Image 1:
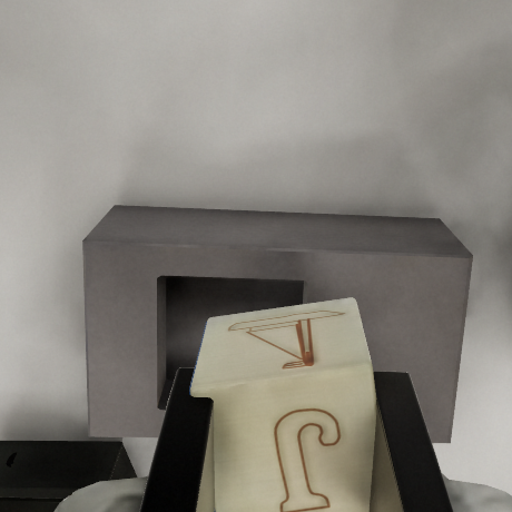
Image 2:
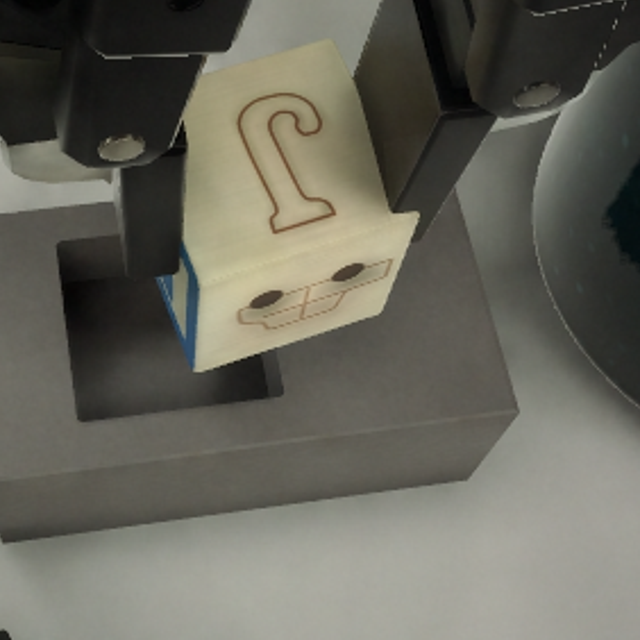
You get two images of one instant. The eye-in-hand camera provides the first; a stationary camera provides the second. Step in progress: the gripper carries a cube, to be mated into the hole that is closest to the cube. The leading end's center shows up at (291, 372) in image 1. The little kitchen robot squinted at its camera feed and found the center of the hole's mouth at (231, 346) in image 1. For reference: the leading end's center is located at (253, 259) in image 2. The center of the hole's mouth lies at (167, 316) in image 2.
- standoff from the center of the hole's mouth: 14.1 mm
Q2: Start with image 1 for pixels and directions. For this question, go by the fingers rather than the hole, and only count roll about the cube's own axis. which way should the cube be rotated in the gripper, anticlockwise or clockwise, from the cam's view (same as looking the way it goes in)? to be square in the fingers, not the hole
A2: clockwise
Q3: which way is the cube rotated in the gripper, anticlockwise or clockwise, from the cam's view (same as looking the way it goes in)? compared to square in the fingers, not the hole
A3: anticlockwise
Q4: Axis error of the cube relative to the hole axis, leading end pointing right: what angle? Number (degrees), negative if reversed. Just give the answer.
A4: +1
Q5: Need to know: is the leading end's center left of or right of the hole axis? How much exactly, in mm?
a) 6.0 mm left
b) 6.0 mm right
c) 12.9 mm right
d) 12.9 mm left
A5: c
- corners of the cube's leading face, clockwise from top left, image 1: (206, 316), (355, 295), (372, 425), (231, 444)
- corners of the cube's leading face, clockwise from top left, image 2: (127, 207), (308, 152), (383, 314), (192, 376)
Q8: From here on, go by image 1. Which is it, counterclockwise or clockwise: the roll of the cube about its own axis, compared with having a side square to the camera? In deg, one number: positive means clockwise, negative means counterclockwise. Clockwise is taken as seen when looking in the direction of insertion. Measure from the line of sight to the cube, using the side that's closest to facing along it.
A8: -7
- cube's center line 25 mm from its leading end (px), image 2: (266, 172)
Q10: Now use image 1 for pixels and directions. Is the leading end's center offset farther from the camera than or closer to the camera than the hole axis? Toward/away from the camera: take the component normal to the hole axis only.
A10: closer
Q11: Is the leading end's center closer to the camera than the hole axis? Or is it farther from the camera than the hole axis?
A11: closer
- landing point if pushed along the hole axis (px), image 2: (245, 301)
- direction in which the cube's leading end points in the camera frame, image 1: [-0.04, -0.30, 0.95]
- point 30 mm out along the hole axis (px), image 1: (222, 414)
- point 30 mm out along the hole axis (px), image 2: (171, 220)
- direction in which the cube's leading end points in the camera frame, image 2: [-0.01, 0.40, 0.91]
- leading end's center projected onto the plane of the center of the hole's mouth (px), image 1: (289, 344)
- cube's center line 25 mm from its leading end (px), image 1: (292, 440)
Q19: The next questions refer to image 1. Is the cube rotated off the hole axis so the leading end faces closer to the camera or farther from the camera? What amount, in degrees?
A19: closer, 1°
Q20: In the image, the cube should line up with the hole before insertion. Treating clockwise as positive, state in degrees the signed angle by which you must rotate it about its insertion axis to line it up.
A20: +11°
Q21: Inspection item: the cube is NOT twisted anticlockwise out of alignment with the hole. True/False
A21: False
